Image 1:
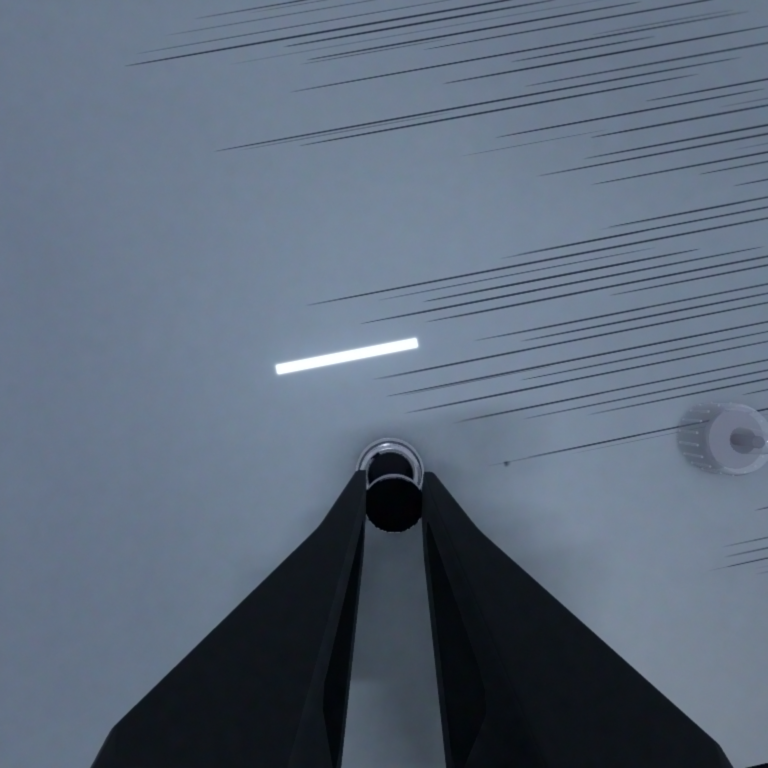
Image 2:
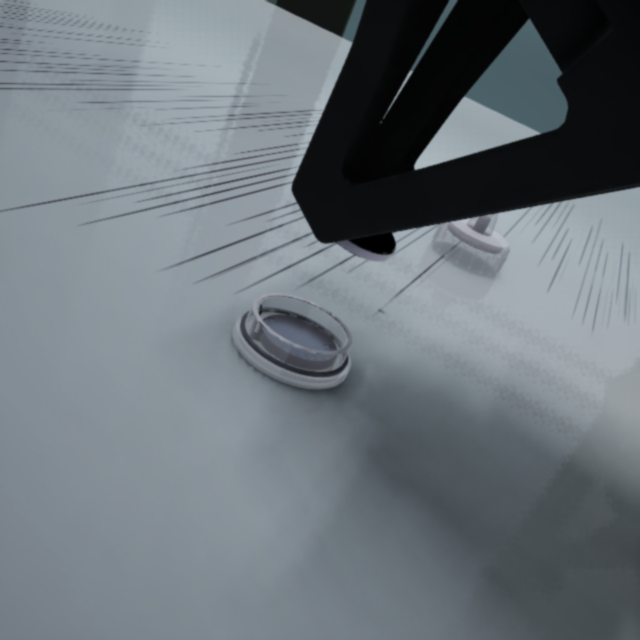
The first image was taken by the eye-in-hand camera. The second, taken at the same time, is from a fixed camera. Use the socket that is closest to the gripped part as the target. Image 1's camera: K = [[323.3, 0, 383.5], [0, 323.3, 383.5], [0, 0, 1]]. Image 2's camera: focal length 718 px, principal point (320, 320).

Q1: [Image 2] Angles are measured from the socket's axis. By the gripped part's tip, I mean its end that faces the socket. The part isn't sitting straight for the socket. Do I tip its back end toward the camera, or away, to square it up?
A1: Away

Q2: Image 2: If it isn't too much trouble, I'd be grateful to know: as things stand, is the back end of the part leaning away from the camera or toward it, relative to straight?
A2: Toward

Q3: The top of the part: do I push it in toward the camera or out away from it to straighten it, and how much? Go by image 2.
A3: Out away from the camera, 6.0 degrees

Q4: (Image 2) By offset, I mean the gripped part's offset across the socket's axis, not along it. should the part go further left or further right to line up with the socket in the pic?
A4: further left

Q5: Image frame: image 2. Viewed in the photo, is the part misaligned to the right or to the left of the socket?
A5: Right

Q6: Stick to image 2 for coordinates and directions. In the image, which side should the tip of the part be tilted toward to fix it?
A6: Right
